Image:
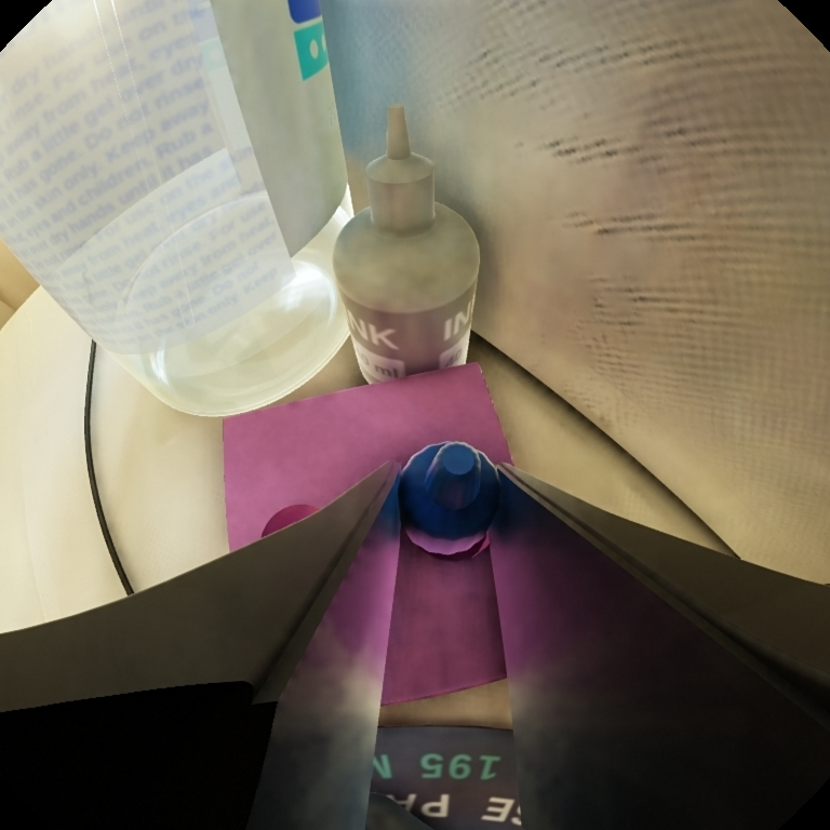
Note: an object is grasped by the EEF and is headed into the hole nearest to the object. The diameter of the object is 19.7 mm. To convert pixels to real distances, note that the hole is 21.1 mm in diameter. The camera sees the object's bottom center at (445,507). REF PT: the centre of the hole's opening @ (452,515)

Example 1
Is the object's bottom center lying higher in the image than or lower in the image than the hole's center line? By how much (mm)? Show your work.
Bottom at (445,507), hole at (452,515)
Gap along the axis ≈ 8.8 mm
Pushed straight in, it lands at (444,514)
Its miss has a component of 1.1 px toward the top of the picture
Scale that way ≈ 4.23 px/mm
Offset = 1.1 / 4.23 = 0.3 mm
Answer: higher, 0.3 mm
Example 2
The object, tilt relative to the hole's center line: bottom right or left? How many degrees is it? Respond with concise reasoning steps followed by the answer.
Bottom at (445,507)
20 mm back along its center line: (453,477)
If it were straight, that would be at (451,481)
The difference has a component of 2.4 px right
At about 6.29 px/mm, that's 2.4 / 6.29 = 0.4 mm
Its tail end leans asin(0.4 / 20) = 1° that way, so its bottom points left
Answer: left, 1°
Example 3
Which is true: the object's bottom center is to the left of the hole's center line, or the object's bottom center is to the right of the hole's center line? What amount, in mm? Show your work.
Bottom at (445,507), hole at (452,515)
Gap along the axis ≈ 8.8 mm
Pushed straight in, it lands at (444,514)
Its miss has a component of 8.6 px left
Scale that way ≈ 4.34 px/mm
Offset = 8.6 / 4.34 = 2.0 mm
Answer: left, 2.0 mm
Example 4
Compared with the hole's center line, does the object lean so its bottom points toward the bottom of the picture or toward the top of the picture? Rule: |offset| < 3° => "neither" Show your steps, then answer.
Bottom at (445,507)
20 mm back along its center line: (453,477)
If it were straight, that would be at (451,481)
The difference has a component of 4.4 px toward the top of the picture
At about 6.05 px/mm, that's 4.4 / 6.05 = 0.7 mm
Its tail end leans asin(0.7 / 20) = 2° that way, so its bottom points toward the bottom of the picture
Answer: neither
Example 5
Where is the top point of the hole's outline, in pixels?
(451,471)
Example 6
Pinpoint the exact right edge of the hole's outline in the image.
(498,514)
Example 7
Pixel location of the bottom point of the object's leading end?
(446,554)
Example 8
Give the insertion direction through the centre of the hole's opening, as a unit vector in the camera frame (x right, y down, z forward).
[0.03, 0.43, 0.90]
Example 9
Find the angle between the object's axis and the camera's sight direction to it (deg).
14°
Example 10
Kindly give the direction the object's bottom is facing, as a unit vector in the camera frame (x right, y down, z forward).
[0.01, 0.46, 0.89]
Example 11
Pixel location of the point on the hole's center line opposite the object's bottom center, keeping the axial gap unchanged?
(455,508)
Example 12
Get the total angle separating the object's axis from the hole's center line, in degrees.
2°
